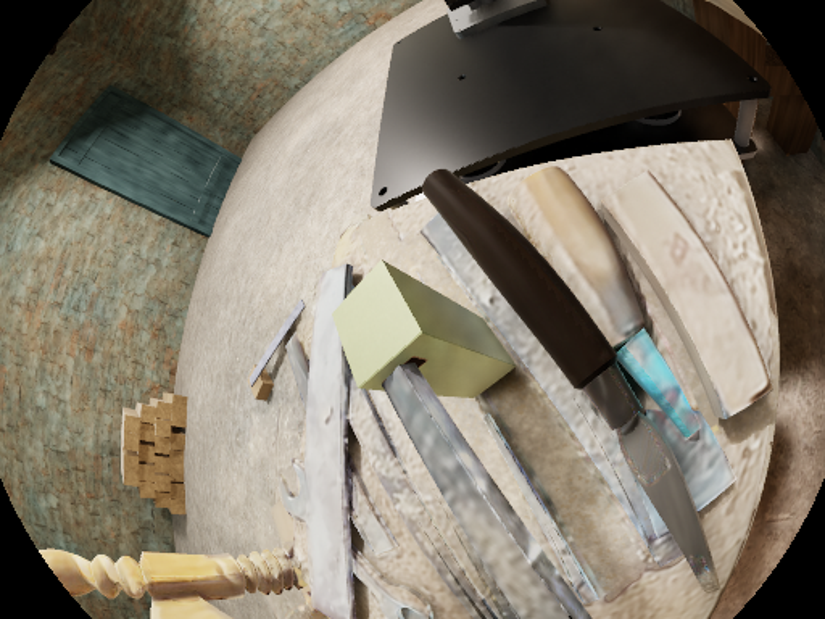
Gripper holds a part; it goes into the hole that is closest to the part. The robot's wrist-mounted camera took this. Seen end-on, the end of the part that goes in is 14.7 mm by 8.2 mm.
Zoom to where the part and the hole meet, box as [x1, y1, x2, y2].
[310, 320, 480, 490]
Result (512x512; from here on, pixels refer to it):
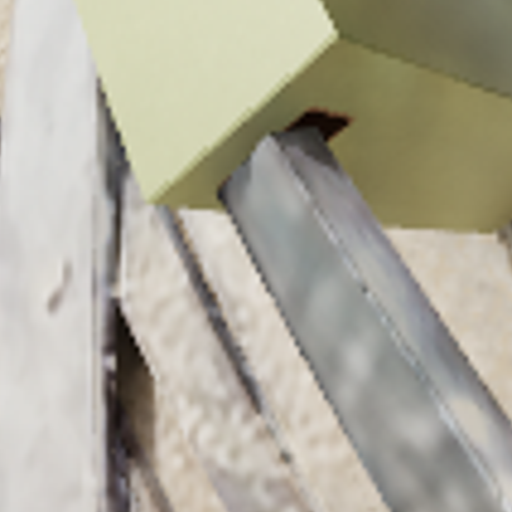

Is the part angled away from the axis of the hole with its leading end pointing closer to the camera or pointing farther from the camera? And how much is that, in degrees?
2° closer

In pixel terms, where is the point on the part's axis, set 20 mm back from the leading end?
(345, 295)

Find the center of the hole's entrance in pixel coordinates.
(287, 152)

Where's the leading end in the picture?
(262, 155)

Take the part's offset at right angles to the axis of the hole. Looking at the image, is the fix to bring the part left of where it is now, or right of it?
The fix is to bring it right.

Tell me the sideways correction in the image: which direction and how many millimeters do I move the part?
Right, 3 mm

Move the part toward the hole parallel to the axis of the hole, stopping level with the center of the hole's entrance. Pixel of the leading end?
(260, 151)

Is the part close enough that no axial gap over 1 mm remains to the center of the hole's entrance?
Yes

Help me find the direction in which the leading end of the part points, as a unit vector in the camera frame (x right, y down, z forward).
[-0.49, -0.70, 0.53]

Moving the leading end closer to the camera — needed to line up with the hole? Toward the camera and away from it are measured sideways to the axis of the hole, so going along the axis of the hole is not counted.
No

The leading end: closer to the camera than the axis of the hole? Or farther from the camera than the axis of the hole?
Closer

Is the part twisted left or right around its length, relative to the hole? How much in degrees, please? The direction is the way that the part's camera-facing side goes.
16° left

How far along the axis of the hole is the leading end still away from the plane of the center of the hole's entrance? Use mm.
1 mm

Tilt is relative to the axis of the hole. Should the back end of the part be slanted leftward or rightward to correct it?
It should be slanted leftward.

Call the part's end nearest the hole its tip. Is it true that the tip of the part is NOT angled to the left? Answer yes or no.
no

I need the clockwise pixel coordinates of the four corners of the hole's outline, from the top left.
(222, 183), (309, 109), (353, 120), (269, 189)
